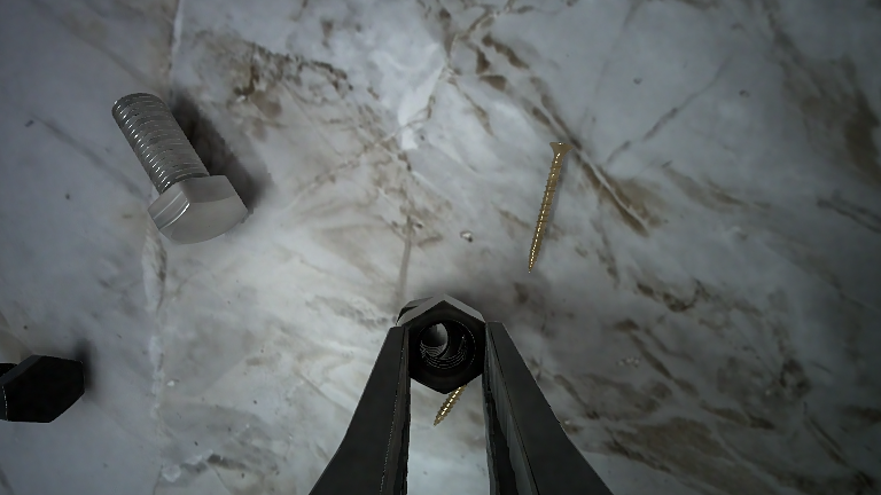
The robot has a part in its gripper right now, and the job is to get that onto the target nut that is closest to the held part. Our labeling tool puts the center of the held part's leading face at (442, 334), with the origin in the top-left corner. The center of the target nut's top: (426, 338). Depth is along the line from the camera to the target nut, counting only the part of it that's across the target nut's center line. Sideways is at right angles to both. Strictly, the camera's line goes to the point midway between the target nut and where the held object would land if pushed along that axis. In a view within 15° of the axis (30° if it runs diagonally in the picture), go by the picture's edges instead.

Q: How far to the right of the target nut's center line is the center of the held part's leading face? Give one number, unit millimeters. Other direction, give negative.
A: 3.6
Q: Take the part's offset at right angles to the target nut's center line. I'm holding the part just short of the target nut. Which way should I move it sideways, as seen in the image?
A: Left.
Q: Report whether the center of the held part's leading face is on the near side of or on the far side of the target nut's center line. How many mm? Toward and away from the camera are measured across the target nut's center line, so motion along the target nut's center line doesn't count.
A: Near side, 7.2 mm
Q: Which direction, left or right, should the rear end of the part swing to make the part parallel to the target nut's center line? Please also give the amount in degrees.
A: Left, 9°
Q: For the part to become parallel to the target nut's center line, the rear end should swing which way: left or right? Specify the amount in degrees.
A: Left, 9°
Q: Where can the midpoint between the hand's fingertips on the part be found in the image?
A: (443, 340)
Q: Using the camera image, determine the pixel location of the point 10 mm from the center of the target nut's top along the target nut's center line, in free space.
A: (419, 349)
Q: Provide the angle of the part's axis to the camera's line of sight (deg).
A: 17°
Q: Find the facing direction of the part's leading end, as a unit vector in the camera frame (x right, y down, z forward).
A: [-0.02, -0.08, 1.00]
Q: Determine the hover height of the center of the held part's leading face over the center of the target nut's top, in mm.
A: 9.8 mm
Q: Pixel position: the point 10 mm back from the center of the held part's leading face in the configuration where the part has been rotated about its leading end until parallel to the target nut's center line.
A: (436, 346)
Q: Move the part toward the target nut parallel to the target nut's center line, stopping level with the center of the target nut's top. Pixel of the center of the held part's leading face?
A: (447, 325)
